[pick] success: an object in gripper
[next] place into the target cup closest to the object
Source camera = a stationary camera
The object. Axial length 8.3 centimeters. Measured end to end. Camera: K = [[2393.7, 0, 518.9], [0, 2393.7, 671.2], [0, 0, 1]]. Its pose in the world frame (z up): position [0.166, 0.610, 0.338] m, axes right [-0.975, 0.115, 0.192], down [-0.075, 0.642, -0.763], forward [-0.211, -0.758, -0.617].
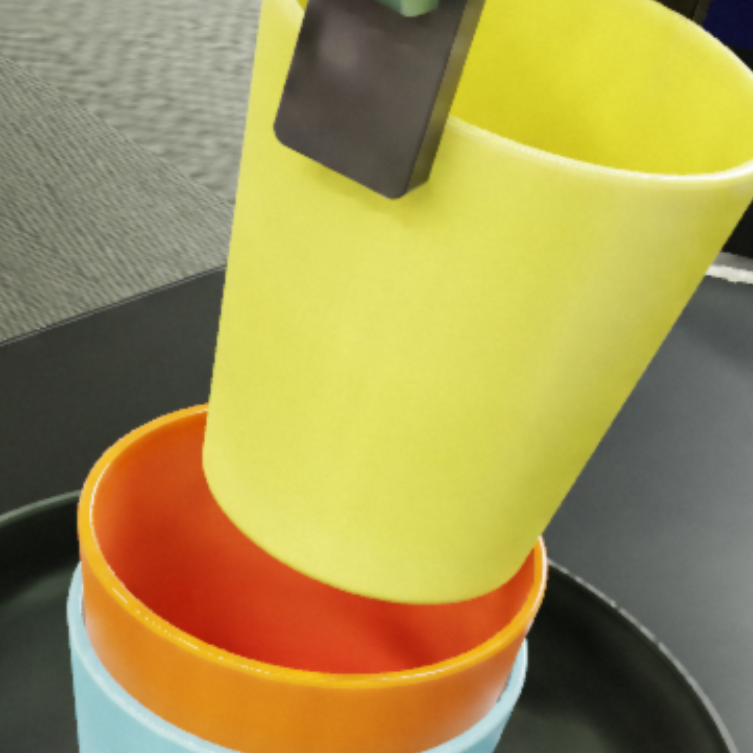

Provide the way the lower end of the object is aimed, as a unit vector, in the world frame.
[0.14, 0.02, -0.99]
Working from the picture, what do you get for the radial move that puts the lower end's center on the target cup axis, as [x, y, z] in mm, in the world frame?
[6.5, -1.9, 0.0]
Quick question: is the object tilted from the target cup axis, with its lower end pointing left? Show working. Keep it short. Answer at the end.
Lower end at x=364, y=503
50 mm back along its center line: x=460, y=239
If it were straight, that would be at x=415, y=234
The difference has a component of 45.3 px right
At about 6.66 px/mm, that's 45.3 / 6.66 = 6.8 mm
Its tail end leans asin(6.8 / 50) = 8° that way, so its lower end points left
Answer: Yes
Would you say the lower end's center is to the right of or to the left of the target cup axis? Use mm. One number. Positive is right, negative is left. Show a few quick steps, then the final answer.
Lower end at x=364, y=503, target cup at x=318, y=529
Gap along the axis ≈ 7.5 mm
Pushed straight in, it lands at x=357, y=540
Its miss has a component of 41.0 px right
Scale that way ≈ 6.09 px/mm
Offset = 41.0 / 6.09 = 6.7 mm
Answer: 6.7
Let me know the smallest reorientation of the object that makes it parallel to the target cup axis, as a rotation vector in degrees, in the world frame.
[-1, 8, 0]
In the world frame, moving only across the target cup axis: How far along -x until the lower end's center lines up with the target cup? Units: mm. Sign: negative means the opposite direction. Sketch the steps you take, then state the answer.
Move right ≈ -6.7 mm, along [-0.99, 0.16, 0.00]
Move to the far side ≈ 0.8 mm, along [-0.16, -0.99, 0.00]
x: -6.7 × -0.99 + 0.8 × -0.16 = 6.5 mm
Answer: -6.5
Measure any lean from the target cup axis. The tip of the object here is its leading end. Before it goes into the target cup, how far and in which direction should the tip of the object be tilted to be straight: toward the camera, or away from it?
2° away from the camera
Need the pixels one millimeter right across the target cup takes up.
6.1
